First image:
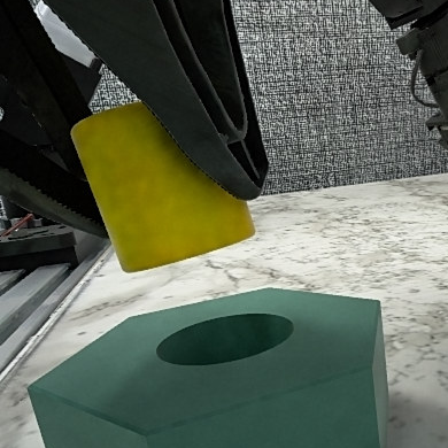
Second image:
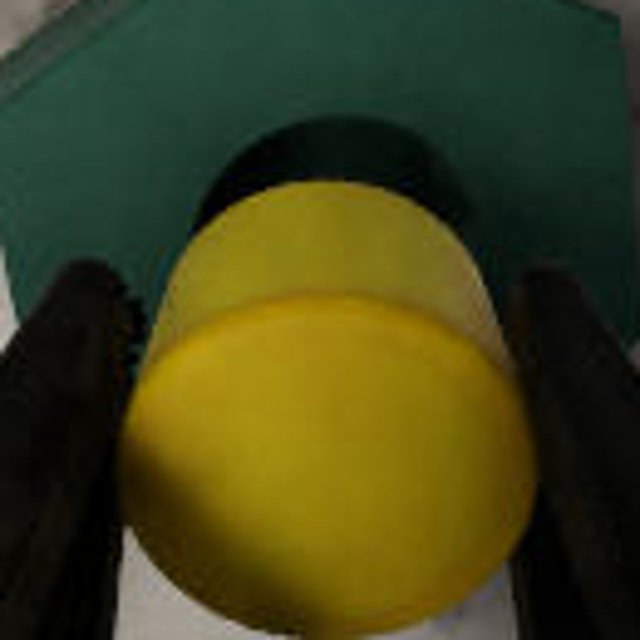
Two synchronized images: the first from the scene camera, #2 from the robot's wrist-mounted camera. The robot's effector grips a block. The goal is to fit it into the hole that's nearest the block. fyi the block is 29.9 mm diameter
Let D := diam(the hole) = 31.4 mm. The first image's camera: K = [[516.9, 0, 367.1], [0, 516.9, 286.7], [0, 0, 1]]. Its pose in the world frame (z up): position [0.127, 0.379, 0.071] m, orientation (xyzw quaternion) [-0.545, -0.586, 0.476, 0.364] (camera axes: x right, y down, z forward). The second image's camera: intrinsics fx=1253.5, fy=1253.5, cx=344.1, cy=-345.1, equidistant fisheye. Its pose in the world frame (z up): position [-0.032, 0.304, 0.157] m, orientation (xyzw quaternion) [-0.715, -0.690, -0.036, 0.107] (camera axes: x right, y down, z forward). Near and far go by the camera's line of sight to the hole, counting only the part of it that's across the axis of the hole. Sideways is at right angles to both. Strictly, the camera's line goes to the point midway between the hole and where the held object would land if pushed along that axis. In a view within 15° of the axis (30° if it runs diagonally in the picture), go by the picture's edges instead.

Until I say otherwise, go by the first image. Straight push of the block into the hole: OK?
Not yet. Tilt the block's back end 8° to the right and 7° toward the viewer, pivoting on its leading end. Move the block 4.1 mm to the right and 2.7 mm toward the viewer. Then push it straight in.
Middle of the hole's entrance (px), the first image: [227, 336]
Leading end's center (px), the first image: [192, 253]
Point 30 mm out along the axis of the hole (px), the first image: [203, 208]
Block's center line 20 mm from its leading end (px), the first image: [162, 166]
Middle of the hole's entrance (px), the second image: [336, 252]
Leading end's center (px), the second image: [326, 326]
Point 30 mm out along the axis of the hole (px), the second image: [403, 369]
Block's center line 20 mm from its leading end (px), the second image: [327, 420]
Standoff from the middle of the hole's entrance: 20.1 mm
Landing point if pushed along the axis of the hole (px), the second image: [291, 251]
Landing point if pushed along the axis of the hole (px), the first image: [208, 336]

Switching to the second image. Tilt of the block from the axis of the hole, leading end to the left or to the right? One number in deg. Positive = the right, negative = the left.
9

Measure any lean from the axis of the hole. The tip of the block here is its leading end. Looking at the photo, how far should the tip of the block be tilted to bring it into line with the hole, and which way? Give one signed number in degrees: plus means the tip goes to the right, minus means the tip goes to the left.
-9°

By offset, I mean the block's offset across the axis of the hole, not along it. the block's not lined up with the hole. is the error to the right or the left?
to the left

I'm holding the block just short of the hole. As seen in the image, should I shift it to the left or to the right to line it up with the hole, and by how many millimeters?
To the right, 4.3 mm
